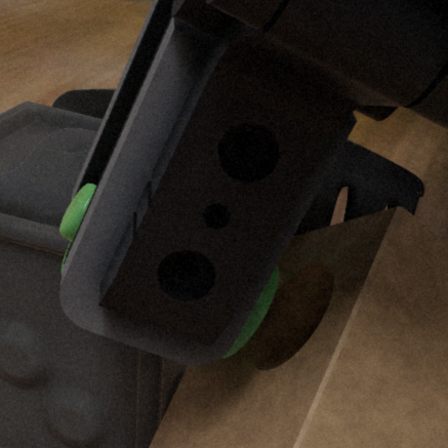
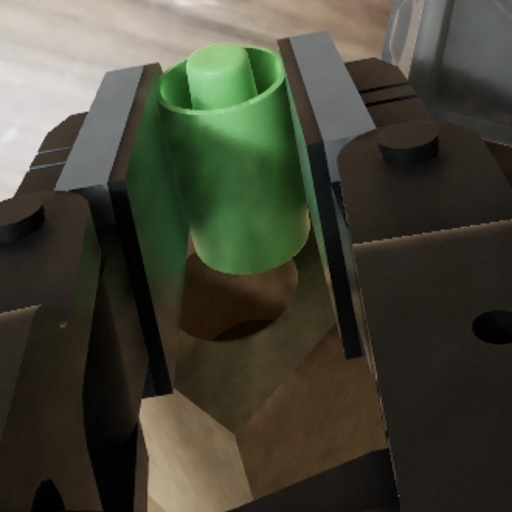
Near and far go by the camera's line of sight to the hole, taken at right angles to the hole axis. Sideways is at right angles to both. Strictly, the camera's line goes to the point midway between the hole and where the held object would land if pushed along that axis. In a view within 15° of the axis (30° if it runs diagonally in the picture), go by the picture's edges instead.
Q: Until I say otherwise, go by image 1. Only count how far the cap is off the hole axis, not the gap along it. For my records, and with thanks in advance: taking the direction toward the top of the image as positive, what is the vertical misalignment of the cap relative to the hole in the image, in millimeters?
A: -2.8 mm

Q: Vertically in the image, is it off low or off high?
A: Low

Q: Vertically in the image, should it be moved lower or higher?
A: Higher

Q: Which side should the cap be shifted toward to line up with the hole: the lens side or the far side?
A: the lens side

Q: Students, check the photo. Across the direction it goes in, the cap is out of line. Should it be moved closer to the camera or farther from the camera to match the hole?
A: Closer

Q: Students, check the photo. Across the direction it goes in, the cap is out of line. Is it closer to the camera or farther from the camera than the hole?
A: Farther

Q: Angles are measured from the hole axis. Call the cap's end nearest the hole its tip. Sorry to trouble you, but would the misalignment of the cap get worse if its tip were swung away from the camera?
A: No

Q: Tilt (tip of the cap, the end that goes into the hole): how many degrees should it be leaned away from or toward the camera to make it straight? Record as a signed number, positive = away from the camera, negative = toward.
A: 3.0°

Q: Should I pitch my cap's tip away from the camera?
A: Yes.

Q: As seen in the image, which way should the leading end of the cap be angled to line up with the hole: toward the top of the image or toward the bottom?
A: bottom

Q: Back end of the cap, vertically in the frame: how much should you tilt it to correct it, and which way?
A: 3.4°, up
